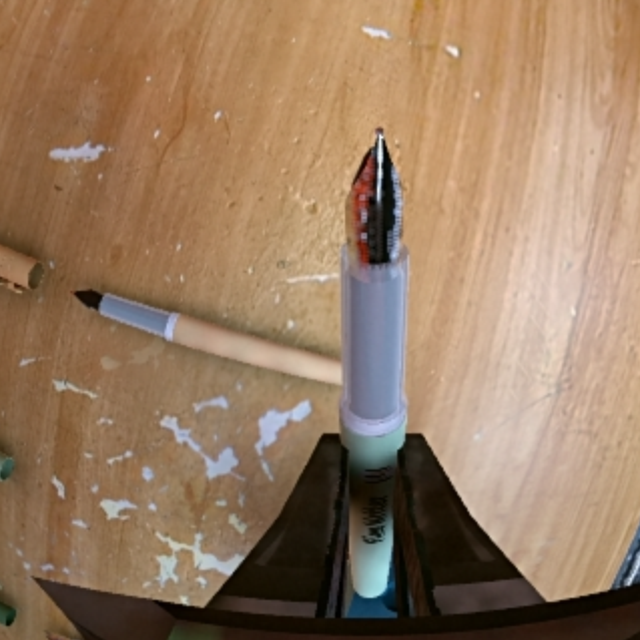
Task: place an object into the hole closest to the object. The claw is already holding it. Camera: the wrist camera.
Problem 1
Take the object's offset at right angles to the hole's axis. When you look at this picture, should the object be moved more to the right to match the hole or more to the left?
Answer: right

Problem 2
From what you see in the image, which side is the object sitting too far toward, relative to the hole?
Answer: The left

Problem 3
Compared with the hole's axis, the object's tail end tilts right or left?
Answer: left

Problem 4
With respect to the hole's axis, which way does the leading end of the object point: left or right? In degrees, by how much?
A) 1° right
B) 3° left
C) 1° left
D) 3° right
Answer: D

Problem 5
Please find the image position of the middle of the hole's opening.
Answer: (400, 596)

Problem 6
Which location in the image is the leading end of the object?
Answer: (369, 584)

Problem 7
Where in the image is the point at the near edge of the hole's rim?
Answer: (396, 612)

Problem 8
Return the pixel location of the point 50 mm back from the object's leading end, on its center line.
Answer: (371, 497)

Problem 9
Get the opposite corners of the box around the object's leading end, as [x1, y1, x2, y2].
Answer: [352, 570, 386, 599]

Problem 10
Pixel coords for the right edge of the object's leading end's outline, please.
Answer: (386, 587)

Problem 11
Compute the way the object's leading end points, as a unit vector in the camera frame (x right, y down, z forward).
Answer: [0.01, 0.90, 0.43]

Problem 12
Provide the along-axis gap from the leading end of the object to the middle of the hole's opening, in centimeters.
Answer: 0.44 cm

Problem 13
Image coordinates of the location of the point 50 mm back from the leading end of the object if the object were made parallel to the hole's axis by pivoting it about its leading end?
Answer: (385, 500)

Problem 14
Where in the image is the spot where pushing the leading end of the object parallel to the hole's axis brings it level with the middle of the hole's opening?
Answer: (368, 589)

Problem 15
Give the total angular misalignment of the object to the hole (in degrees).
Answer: 3°
